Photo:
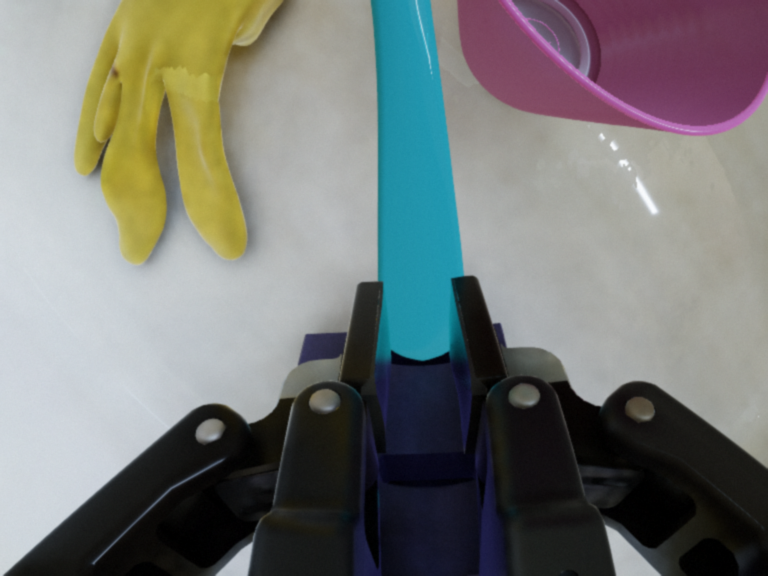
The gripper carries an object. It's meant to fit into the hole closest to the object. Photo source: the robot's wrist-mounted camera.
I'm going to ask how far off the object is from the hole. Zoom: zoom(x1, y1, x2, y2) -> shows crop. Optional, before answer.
zoom(210, 80, 600, 470)
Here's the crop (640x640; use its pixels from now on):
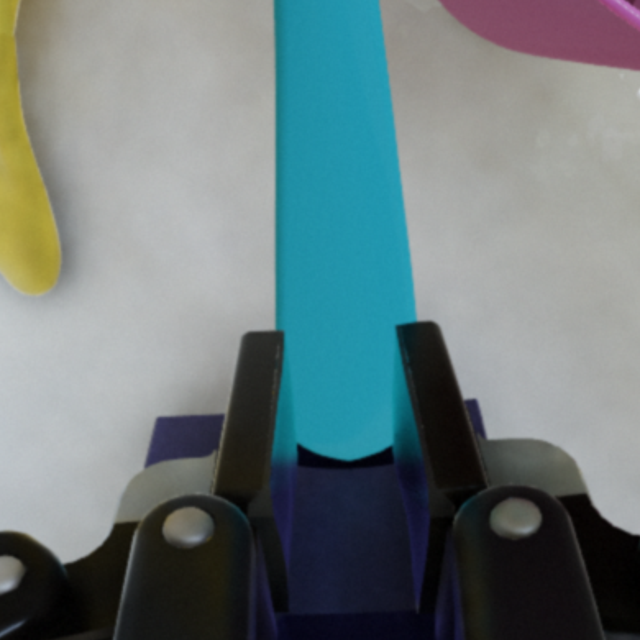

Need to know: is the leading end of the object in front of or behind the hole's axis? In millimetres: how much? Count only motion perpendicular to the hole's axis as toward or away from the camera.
3 mm in front

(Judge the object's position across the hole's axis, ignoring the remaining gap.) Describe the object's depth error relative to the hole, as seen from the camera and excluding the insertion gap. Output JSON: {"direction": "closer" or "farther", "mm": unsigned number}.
{"direction": "closer", "mm": 3}

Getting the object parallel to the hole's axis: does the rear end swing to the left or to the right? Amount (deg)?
1° left

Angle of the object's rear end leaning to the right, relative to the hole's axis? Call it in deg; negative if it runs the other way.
1

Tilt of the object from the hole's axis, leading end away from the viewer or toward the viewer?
toward

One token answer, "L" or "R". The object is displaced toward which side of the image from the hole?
L
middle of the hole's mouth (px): [354, 449]
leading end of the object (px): [349, 452]
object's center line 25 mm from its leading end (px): [345, 336]
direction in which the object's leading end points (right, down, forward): [0.09, 0.82, 0.57]
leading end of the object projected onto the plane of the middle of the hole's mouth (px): [350, 460]
